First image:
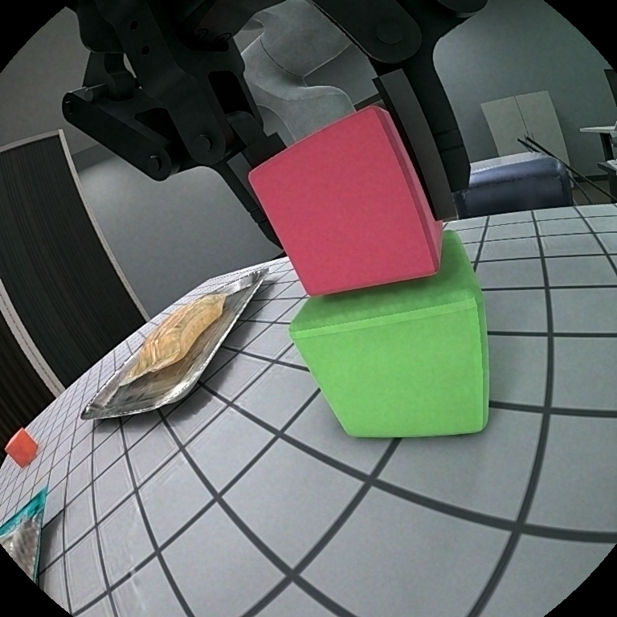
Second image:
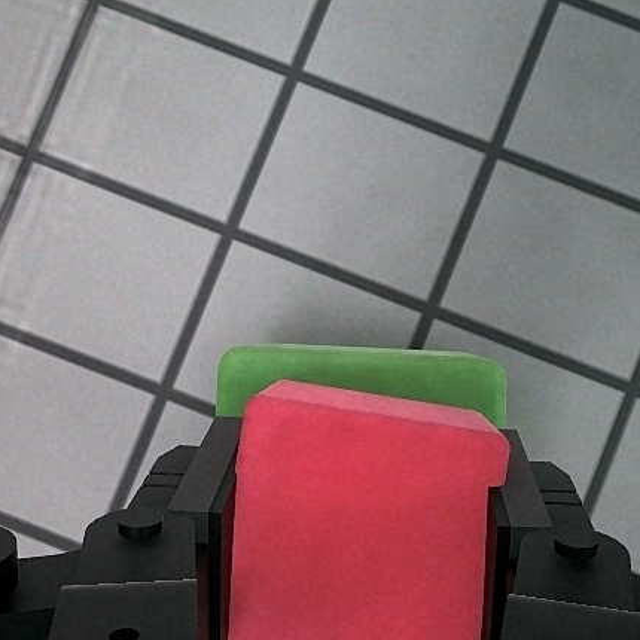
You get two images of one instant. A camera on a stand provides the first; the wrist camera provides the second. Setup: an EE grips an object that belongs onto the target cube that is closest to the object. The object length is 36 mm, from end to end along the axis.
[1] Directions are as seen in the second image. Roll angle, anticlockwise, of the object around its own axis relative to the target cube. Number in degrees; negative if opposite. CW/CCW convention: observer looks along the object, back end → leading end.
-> -6
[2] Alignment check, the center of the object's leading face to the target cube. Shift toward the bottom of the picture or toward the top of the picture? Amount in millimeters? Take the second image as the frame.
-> 0.3 mm up
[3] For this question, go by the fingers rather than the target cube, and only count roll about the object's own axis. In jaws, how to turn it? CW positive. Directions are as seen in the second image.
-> -7°
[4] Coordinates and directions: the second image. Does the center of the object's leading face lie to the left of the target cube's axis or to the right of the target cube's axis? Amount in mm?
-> 1.1 mm right
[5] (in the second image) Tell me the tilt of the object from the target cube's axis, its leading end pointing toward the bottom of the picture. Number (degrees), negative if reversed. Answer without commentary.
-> -1
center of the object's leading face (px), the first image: [383, 258]
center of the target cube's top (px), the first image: [383, 267]
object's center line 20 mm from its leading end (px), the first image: [357, 192]
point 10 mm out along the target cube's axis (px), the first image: [371, 235]
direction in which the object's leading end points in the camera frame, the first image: [0.42, 0.82, 0.38]
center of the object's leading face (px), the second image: [362, 502]
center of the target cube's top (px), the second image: [356, 497]
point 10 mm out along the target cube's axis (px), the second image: [354, 507]
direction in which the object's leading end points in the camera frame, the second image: [0.00, 0.03, 1.00]
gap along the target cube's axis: 2.9 mm
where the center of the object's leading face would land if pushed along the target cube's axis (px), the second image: [362, 499]
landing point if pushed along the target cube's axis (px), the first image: [387, 266]
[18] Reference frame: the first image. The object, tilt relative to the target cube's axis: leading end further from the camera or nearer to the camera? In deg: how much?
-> 1° further
